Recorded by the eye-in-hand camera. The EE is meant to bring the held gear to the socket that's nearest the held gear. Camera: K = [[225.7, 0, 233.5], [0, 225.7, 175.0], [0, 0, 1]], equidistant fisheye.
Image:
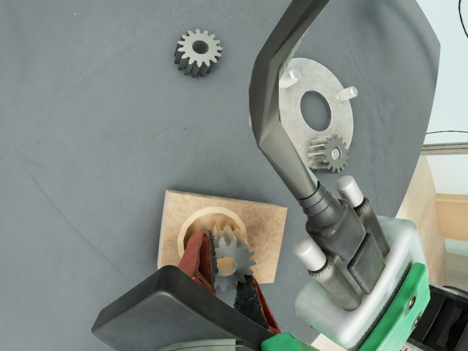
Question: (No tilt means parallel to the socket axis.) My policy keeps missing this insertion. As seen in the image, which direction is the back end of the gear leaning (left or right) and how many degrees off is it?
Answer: Left, 9 degrees
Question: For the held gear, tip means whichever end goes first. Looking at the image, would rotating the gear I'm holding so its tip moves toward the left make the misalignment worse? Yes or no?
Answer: No
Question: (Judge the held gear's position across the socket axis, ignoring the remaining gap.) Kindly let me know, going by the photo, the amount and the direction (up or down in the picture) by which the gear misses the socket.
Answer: Down, 4.5 mm
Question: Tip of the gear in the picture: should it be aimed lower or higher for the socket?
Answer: lower
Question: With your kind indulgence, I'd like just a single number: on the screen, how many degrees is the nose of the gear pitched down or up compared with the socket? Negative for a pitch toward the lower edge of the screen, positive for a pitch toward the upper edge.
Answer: +9°
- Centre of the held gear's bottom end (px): (219, 249)
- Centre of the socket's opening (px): (213, 242)
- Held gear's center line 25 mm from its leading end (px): (225, 266)
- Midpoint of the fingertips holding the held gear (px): (221, 255)
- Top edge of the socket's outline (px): (213, 212)
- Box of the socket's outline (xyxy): [183, 212, 242, 270]
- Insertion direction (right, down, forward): [-0.36, 0.00, 0.93]
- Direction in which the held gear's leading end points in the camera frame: [-0.21, -0.15, 0.97]
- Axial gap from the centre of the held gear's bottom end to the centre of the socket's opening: 0.0054 m
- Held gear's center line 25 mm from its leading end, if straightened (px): (231, 260)
